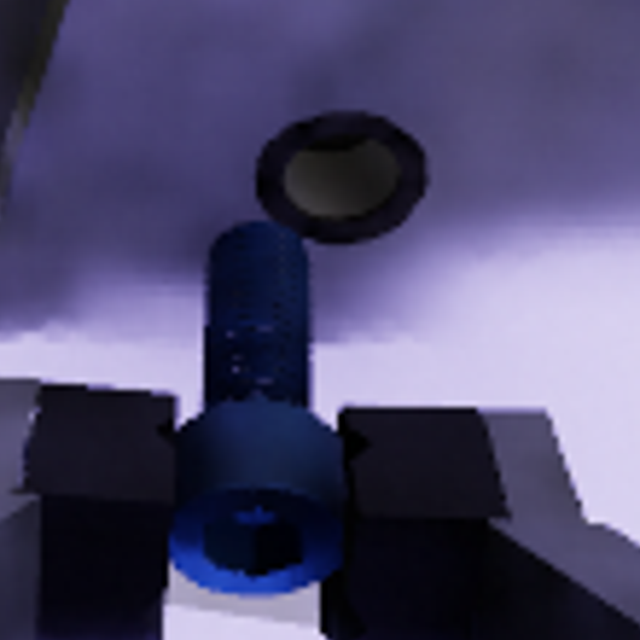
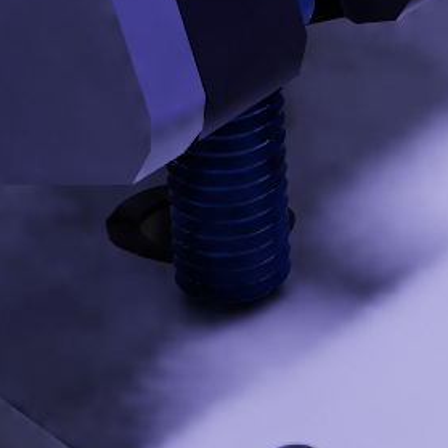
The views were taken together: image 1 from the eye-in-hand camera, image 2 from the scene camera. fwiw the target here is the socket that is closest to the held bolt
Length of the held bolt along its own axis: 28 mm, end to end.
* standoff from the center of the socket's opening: 0.6 mm
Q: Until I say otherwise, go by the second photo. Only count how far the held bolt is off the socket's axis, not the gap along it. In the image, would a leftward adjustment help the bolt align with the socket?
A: Yes
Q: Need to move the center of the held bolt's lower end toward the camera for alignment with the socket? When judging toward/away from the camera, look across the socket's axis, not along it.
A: no
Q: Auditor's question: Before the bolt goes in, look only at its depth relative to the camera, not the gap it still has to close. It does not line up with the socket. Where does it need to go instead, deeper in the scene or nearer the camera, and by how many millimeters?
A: Deeper in the scene, 9.3 mm
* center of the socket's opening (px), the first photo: (341, 180)
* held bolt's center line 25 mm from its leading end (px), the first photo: (255, 510)
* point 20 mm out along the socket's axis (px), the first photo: (368, 370)
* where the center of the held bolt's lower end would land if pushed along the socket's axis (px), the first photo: (258, 253)
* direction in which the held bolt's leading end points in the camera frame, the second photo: [-0.05, 0.81, 0.58]
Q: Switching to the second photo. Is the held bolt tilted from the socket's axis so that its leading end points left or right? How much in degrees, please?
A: right, 1°
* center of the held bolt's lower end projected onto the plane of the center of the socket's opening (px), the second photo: (233, 283)
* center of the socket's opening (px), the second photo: (200, 221)
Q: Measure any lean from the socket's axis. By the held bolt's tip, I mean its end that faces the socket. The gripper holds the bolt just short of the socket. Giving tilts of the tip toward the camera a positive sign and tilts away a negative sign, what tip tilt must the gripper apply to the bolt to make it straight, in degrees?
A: +3°
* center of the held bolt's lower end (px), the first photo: (258, 259)
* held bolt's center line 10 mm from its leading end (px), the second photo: (225, 148)
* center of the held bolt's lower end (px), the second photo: (233, 275)
